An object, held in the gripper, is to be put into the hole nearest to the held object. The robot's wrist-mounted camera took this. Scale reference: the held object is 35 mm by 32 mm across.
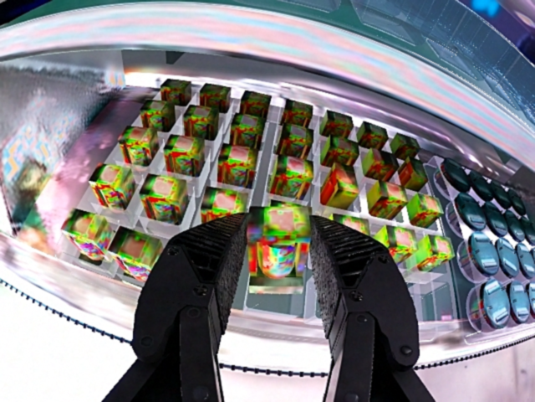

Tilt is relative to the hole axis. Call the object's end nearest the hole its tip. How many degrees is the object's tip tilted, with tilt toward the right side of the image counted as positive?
9°

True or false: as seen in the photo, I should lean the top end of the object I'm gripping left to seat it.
False

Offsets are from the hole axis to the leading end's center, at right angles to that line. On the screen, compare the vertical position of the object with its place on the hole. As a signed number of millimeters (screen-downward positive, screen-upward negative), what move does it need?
+5 mm

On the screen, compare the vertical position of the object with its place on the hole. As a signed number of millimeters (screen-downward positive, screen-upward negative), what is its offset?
-5 mm

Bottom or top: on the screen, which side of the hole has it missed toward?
top

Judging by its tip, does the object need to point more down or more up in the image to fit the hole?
up

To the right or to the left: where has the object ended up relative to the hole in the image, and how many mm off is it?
To the left, 3 mm

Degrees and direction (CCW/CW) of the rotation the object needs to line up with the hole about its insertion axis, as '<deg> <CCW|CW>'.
6 CW

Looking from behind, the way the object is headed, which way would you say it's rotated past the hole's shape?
Counterclockwise.
